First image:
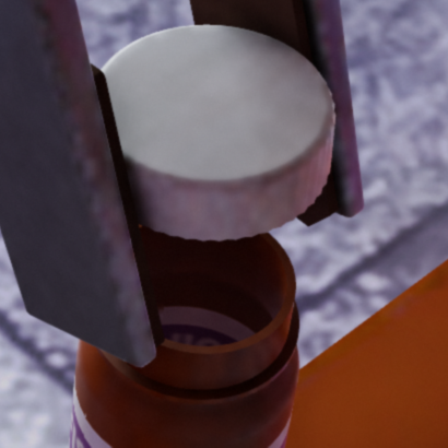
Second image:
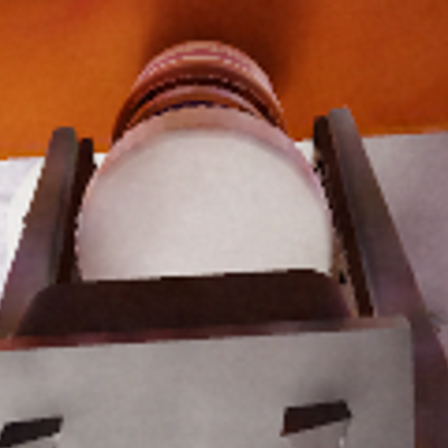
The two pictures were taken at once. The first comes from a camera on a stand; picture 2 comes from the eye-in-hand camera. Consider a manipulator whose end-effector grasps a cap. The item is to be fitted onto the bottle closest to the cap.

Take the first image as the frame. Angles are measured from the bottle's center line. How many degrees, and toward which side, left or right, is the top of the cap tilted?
4 degrees, left
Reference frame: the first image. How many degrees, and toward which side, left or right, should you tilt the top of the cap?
4 degrees, right
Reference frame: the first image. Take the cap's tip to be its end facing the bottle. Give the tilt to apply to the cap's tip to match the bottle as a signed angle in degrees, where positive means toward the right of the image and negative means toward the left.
-4°
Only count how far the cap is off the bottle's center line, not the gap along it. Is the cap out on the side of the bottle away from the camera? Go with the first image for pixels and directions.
No
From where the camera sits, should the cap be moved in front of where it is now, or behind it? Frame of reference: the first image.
behind
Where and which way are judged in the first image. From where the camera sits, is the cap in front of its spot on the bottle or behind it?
in front
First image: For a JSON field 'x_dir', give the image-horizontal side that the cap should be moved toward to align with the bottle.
right
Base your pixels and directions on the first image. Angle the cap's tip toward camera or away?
away
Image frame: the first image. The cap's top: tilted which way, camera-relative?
Away from the camera.
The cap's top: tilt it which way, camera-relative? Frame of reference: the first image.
Toward the camera.
